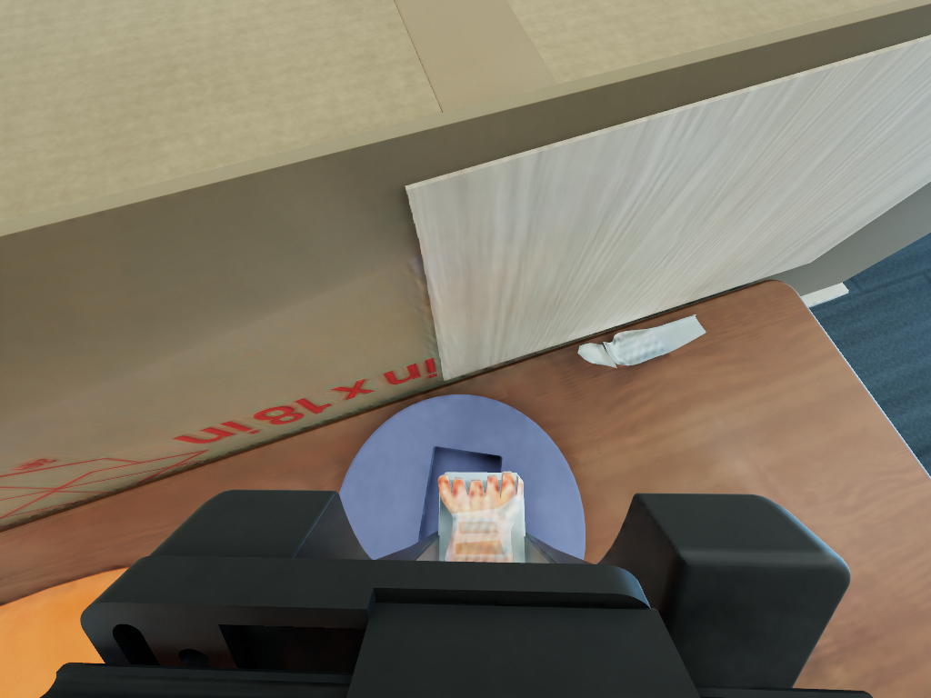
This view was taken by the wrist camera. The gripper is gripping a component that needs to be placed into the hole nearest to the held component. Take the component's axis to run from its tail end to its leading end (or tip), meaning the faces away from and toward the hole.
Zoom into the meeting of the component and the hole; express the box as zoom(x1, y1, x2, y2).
zoom(350, 358, 690, 698)
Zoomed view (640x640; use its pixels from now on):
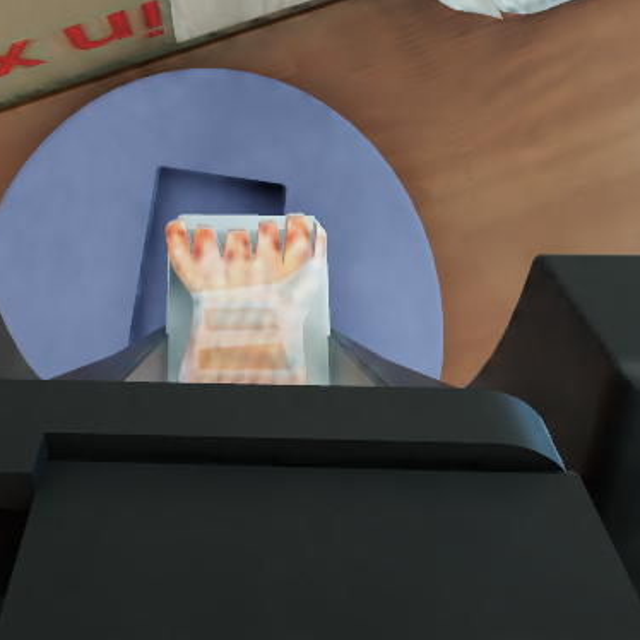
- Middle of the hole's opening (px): x=204, y=303
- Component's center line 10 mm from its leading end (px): x=247, y=371
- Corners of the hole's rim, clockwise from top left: x=157, y=165, x=287, y=184, x=259, y=462, x=112, y=437
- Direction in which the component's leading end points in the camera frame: [0.04, 0.23, 0.97]
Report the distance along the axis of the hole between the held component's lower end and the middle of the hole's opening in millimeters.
Can't tell exactly when looking along the axis: about 5 to 25 mm. A side view would help.
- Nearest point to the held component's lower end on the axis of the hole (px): x=202, y=317
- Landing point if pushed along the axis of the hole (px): x=245, y=337
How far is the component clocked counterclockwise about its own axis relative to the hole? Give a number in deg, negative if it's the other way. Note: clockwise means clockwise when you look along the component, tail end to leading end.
8
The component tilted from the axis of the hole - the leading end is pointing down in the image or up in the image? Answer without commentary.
Up
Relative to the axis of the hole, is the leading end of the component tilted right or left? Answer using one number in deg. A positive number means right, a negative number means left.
2
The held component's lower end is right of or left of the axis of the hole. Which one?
Right
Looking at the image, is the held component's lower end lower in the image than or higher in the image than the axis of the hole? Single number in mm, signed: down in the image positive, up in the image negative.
8.5
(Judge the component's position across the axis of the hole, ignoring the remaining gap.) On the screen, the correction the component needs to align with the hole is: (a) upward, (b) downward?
(a) upward
